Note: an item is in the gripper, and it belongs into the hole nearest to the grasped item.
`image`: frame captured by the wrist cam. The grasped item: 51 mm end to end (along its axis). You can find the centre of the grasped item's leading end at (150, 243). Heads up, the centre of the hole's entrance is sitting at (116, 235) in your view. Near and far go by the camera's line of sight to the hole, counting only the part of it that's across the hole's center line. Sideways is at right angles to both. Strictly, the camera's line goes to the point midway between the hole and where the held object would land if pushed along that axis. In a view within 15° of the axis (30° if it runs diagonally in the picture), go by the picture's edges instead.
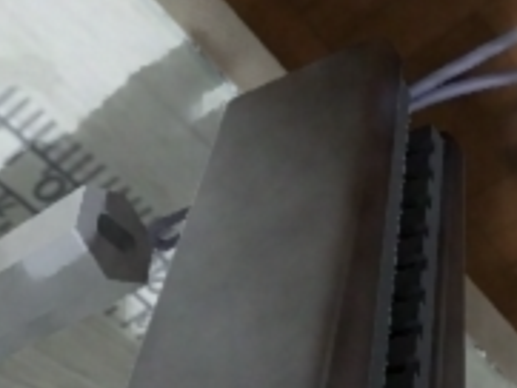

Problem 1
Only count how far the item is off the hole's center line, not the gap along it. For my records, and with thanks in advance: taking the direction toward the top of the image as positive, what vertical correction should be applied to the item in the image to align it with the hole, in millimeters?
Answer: +3 mm
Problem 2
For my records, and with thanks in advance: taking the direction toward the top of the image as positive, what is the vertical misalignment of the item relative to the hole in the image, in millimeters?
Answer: -3 mm
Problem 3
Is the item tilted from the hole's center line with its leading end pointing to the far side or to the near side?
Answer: near side
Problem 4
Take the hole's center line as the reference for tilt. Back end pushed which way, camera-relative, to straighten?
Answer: Toward the camera.
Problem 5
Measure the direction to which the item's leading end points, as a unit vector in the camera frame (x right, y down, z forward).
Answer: [-0.78, 0.40, 0.49]
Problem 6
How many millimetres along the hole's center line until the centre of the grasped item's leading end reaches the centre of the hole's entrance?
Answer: 4 mm
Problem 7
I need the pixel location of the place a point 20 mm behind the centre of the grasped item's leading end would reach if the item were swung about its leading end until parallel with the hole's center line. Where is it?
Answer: (271, 177)
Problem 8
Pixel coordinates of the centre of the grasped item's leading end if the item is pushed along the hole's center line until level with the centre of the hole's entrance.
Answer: (129, 255)
